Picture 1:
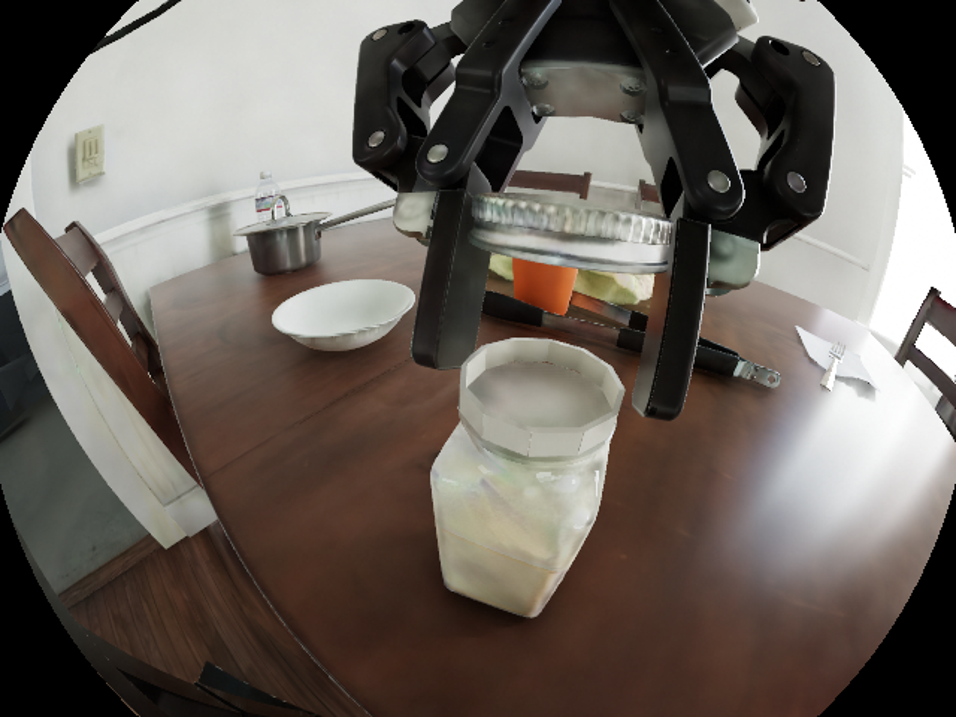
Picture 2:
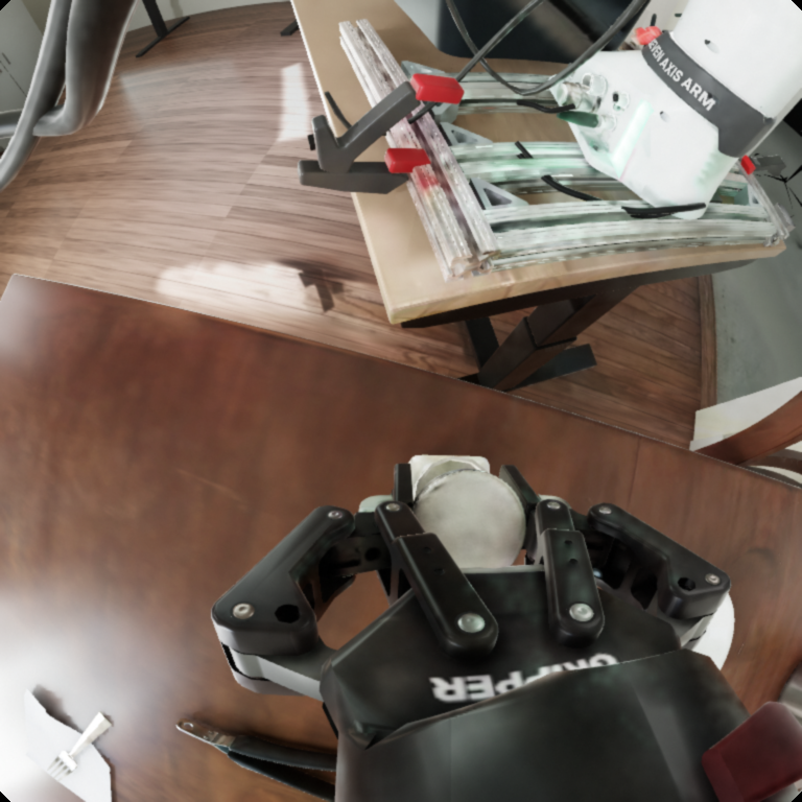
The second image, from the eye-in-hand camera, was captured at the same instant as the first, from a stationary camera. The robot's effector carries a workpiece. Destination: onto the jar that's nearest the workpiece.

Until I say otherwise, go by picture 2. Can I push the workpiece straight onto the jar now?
No. Move the workpiece 1 mm right and 10 mm up in the image. Then push it straight on.
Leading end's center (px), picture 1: (570, 246)
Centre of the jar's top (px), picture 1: (543, 375)
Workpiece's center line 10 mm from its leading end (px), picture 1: (575, 201)
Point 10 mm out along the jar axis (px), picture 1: (549, 336)
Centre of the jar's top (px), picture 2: (456, 498)
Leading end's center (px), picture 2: (465, 526)
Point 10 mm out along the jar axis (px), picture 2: (460, 499)
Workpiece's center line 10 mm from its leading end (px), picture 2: (470, 530)
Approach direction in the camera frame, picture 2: [-0.02, 0.21, 0.98]
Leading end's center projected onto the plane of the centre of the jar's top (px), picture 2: (454, 519)
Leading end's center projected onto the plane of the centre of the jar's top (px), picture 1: (554, 357)
